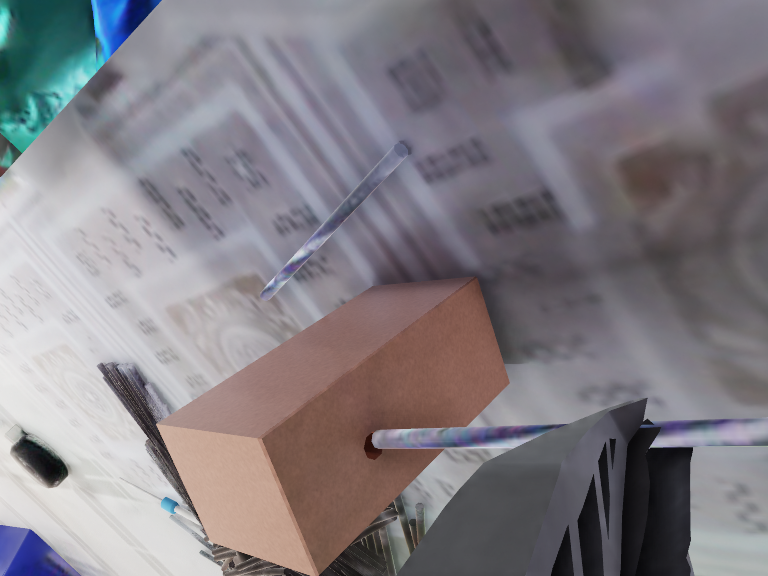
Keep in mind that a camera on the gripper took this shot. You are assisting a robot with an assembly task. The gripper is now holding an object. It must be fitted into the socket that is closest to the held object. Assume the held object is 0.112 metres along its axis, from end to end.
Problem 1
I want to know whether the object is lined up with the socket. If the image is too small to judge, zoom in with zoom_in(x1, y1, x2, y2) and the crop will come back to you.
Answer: zoom_in(300, 340, 460, 500)
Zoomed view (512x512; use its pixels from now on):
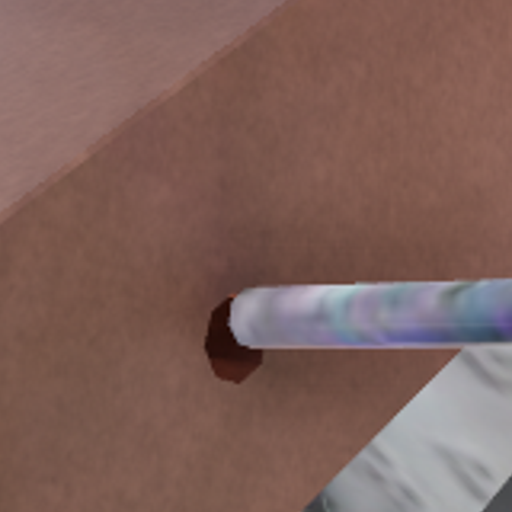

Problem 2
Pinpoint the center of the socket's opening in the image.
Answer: (236, 338)

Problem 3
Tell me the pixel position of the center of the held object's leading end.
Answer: (250, 318)

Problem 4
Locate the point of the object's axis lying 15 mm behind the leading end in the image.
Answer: (390, 315)

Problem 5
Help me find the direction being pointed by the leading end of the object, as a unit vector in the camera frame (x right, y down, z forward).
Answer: [-0.71, 0.16, 0.69]

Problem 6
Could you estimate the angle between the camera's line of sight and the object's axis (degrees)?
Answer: 44.6

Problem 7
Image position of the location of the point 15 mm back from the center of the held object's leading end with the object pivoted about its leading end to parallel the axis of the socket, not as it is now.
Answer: (393, 335)

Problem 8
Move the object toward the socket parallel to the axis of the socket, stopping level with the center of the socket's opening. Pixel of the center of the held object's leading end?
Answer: (235, 316)

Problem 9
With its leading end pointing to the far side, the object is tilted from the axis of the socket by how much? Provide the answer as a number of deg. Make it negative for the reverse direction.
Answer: 1.9
